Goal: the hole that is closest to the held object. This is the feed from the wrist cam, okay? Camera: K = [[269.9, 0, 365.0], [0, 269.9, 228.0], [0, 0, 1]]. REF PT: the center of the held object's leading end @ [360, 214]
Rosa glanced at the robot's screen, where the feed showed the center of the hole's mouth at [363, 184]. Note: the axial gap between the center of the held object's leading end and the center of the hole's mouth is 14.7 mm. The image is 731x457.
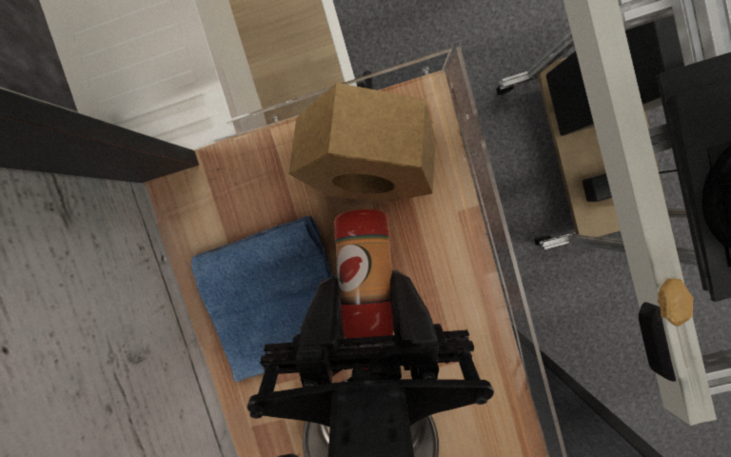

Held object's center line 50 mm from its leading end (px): [366, 295]
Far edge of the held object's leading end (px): [360, 219]
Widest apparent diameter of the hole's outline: 63 px
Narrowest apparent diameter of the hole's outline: 19 px
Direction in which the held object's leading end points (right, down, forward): [-0.07, -0.98, 0.18]
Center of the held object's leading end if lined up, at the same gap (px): [361, 209]
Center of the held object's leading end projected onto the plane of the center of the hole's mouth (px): [363, 192]

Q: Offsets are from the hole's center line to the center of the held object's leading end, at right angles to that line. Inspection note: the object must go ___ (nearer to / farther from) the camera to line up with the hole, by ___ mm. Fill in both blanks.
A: Nearer to, 15.7 mm

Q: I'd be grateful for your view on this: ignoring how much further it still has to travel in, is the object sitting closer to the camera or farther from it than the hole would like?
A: farther

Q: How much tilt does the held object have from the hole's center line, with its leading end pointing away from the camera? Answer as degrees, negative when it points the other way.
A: 3

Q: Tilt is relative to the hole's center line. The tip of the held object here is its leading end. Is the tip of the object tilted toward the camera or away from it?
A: away

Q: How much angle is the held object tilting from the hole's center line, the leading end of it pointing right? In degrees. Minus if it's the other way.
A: -9

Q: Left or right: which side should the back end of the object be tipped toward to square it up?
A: Left
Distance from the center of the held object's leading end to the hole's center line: 15.7 mm
